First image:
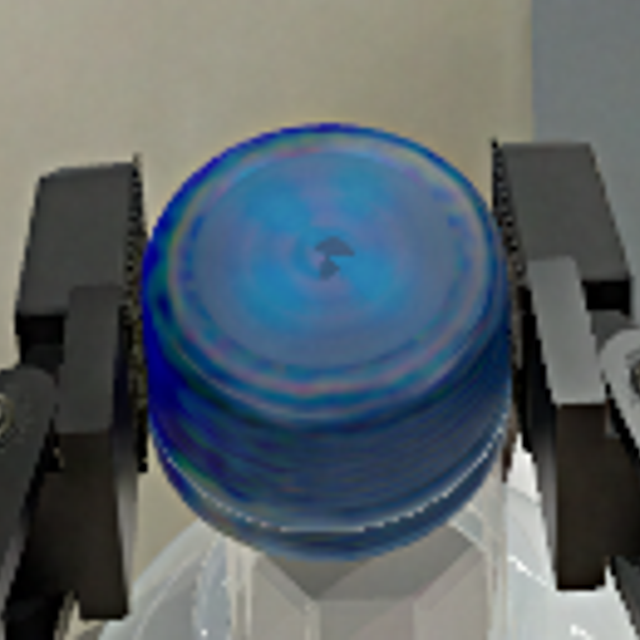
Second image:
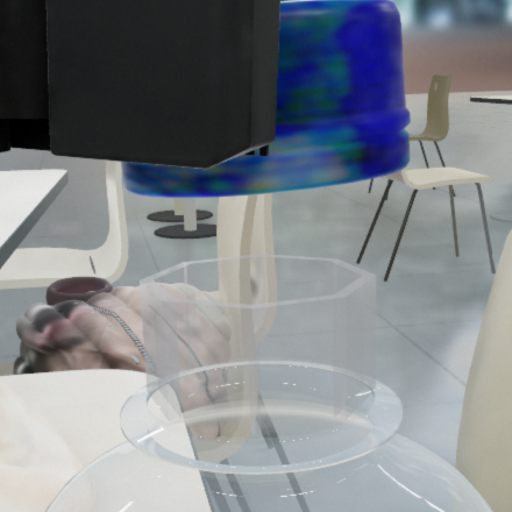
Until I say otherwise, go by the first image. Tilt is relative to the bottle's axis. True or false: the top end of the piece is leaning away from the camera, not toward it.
False

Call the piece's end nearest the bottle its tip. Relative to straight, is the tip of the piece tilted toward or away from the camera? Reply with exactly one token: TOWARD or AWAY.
AWAY

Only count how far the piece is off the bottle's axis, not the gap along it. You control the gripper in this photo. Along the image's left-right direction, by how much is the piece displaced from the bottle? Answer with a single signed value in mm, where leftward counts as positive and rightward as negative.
+2.8 mm
